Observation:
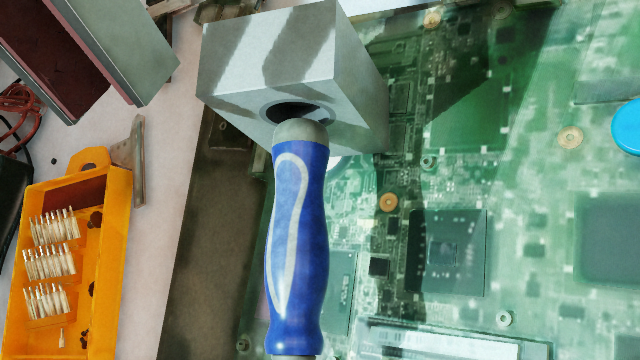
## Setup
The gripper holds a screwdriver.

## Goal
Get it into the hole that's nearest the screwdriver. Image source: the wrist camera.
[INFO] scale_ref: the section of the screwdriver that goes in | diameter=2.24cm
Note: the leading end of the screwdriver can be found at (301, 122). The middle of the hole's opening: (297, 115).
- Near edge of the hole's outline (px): (298, 101)
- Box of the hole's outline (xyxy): [265, 101, 329, 127]
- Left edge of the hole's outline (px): (265, 113)
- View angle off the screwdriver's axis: 67 degrees
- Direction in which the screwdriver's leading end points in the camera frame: [0.02, -0.95, 0.30]
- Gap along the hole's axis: 0.09 cm
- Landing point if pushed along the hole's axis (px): (301, 120)
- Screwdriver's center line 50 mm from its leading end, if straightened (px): (294, 246)

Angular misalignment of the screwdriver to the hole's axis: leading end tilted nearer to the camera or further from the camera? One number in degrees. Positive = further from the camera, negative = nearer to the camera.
0

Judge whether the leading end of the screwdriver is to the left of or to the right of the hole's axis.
Right

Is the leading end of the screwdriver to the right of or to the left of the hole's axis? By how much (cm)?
Right, 0.17 cm

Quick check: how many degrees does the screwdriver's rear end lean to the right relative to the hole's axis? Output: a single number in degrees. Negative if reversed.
+1

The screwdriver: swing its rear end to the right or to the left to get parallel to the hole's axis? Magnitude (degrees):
Left, 1 degree

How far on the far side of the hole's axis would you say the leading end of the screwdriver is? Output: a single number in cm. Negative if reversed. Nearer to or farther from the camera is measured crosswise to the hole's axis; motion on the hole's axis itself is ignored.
+0.48

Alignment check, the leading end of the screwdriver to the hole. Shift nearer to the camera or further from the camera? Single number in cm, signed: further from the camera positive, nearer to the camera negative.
-0.48
